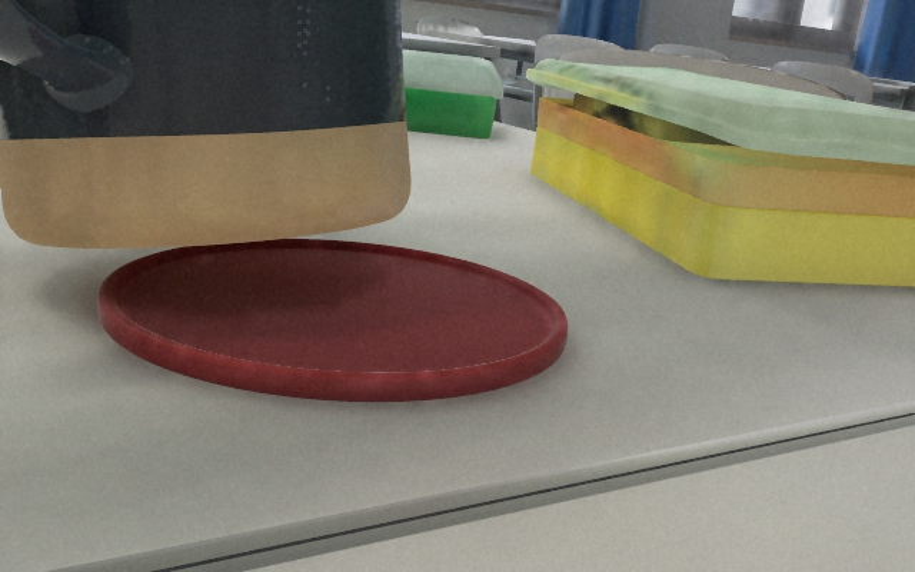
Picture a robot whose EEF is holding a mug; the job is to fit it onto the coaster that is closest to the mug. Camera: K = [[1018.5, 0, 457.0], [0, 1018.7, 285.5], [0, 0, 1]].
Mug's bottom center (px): (218, 226)
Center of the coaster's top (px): (340, 292)
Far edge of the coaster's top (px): (332, 238)
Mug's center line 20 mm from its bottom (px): (209, 125)
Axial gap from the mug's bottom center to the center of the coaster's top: 9.3 mm
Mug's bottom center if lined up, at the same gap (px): (344, 246)
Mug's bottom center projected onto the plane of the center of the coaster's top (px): (216, 270)
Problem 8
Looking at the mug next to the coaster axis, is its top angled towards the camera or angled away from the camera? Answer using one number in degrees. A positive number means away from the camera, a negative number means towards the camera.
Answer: 7
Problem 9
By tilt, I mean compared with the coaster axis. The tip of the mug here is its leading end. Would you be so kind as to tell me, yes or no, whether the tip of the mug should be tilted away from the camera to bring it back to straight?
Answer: Yes
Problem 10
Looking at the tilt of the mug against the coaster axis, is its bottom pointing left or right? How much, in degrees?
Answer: 7° right
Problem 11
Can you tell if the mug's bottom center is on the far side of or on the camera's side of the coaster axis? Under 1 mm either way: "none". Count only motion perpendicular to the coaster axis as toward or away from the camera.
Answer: Far side
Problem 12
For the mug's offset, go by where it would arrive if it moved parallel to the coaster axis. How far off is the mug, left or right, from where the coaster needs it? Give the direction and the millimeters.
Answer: 24.6 mm left
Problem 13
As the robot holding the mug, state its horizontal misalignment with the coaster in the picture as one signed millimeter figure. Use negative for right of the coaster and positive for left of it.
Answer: +24.6 mm
